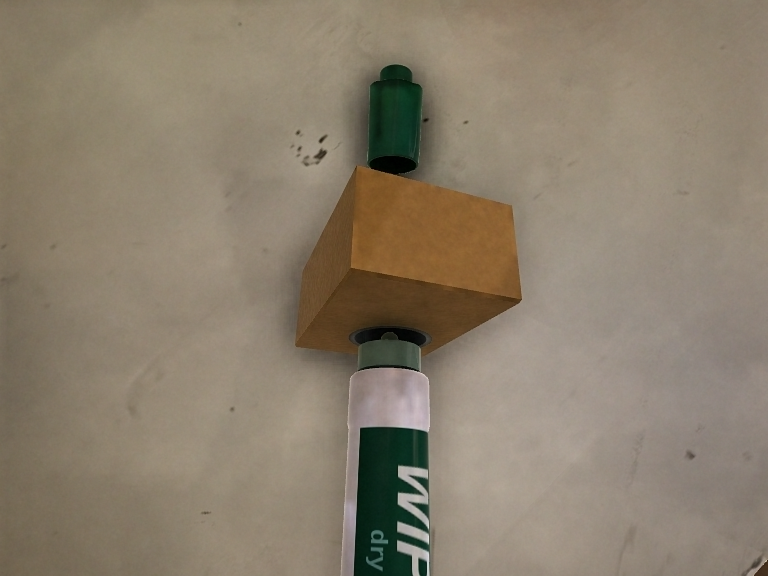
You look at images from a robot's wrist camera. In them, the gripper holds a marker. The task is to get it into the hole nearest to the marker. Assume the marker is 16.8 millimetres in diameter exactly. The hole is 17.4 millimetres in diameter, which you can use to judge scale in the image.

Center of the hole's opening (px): [390, 339]
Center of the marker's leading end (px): [389, 332]
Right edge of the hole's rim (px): [426, 340]
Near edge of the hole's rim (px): [390, 327]
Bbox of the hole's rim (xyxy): [354, 327, 426, 349]
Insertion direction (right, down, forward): [0.02, -0.92, 0.40]
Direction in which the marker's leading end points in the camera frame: [0.02, -0.91, 0.42]
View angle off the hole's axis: 73°
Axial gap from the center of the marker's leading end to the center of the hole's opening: 1.3 mm
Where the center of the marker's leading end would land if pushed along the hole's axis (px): [389, 326]
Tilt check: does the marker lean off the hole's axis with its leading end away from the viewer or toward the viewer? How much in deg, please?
Away, 1°
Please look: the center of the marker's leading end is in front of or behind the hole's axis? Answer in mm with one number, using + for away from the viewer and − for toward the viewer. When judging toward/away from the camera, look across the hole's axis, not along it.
-9.3
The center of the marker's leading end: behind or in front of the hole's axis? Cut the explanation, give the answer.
In front
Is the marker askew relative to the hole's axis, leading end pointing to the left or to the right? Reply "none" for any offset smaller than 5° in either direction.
none
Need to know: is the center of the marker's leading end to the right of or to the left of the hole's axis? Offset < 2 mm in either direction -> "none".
none
